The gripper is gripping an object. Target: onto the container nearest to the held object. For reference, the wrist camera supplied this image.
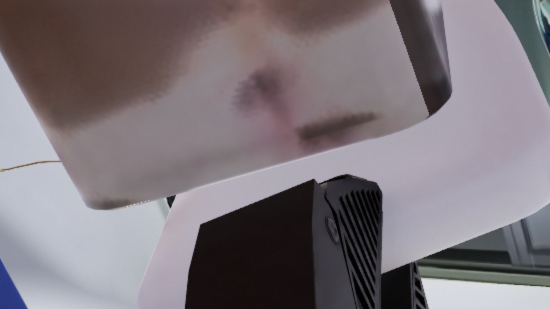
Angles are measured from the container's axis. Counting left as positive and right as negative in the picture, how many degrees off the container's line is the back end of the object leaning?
-8°

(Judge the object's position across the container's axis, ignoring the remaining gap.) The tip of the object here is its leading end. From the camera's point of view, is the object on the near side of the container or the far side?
The near side.

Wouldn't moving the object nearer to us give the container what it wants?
No

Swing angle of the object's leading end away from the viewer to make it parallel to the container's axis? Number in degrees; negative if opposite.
0

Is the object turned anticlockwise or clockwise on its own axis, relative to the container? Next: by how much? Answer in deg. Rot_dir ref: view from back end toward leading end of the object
clockwise, 3°

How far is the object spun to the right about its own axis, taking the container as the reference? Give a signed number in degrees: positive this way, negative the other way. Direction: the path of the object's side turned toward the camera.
3

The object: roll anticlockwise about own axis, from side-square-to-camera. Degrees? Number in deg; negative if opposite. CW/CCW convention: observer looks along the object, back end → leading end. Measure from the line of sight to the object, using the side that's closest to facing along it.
13

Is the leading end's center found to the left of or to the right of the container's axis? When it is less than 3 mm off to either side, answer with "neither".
neither

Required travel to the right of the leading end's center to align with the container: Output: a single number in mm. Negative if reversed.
-1.5

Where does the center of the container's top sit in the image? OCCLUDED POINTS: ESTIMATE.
[291, 75]

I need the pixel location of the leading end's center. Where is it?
[308, 108]

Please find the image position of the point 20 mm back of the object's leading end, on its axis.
[334, 158]

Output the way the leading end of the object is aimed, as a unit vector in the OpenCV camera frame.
[-0.46, -0.79, -0.41]

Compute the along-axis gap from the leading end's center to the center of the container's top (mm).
10.1 mm

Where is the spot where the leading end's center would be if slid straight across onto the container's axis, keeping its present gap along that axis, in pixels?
[301, 103]

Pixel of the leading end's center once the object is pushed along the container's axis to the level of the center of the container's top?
[297, 79]
